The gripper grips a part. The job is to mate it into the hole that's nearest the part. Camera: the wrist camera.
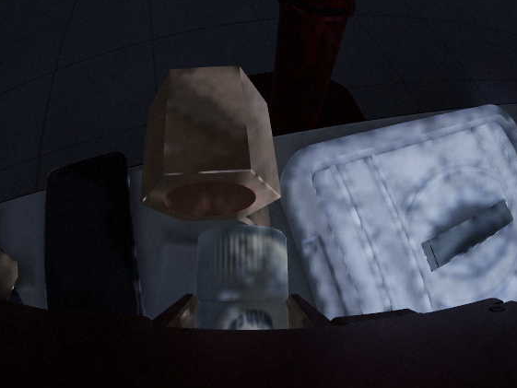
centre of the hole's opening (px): [210, 201]
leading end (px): [242, 236]
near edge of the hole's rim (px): [206, 181]
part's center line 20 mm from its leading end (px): [242, 277]
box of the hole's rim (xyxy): [164, 181, 255, 216]
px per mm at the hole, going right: 2.0
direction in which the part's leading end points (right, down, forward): [0.01, -0.92, 0.39]
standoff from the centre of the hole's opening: 17.9 mm
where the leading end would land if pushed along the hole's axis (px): [239, 201]
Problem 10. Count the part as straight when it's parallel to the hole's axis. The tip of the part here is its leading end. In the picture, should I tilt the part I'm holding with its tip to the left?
Yes
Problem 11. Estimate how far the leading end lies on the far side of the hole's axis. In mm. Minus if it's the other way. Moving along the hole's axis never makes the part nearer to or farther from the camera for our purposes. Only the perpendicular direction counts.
3.1
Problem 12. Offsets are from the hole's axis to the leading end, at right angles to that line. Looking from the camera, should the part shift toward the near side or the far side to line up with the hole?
Near side
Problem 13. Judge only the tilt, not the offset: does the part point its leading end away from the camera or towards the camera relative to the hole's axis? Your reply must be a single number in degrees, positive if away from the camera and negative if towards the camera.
0
